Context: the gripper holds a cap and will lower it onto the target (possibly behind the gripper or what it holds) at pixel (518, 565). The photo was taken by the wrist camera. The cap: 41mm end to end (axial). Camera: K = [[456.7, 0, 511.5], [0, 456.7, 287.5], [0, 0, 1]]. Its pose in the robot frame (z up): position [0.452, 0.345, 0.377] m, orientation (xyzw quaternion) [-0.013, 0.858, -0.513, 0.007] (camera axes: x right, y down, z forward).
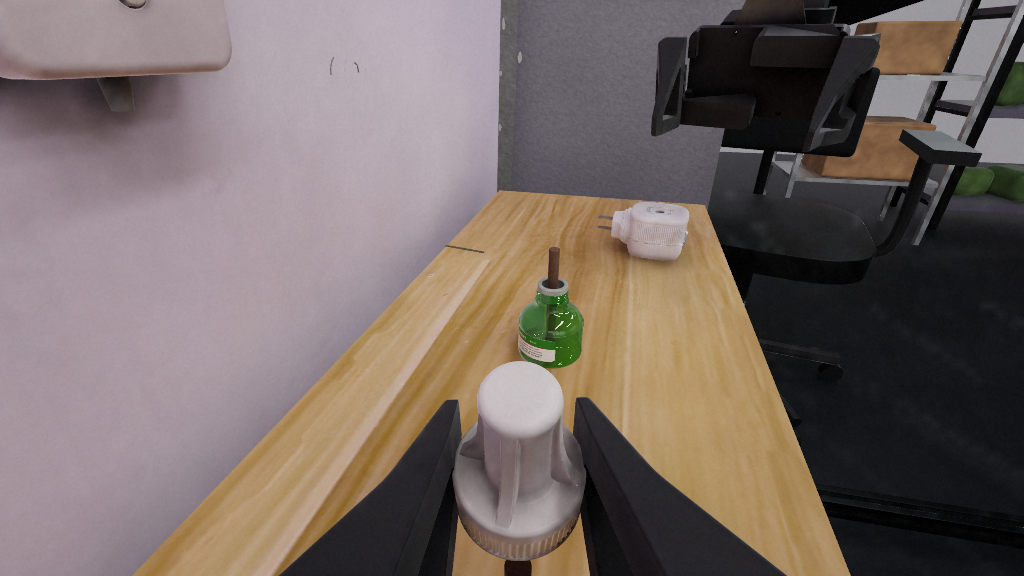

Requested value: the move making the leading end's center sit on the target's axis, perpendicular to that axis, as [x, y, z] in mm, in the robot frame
[-0.1, 1.7, 0.0]

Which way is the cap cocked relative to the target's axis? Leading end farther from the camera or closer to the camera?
farther

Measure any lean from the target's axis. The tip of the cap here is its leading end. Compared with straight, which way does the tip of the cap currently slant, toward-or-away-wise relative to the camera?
Away from the camera

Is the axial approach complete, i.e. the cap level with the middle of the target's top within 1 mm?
no

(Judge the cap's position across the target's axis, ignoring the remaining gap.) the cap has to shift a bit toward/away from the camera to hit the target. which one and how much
toward, 1.7 mm

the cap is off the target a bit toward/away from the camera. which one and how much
away, 1.7 mm

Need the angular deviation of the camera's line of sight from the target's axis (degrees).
30.5

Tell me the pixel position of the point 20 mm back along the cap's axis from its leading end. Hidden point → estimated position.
(519, 450)

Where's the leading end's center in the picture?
(518, 490)

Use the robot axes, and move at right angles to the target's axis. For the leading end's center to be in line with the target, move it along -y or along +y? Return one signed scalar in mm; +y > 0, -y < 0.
1.7

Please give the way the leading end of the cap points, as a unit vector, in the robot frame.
[0.00, -0.27, -0.96]

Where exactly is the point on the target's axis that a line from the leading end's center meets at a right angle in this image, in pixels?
(518, 497)

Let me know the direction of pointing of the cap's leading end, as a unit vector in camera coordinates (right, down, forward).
[0.00, 0.72, 0.69]

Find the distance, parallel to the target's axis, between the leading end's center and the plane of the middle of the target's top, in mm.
26.5 mm

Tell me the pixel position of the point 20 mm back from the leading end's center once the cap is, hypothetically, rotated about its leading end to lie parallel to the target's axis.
(519, 428)

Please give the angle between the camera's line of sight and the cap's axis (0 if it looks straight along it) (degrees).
22.1
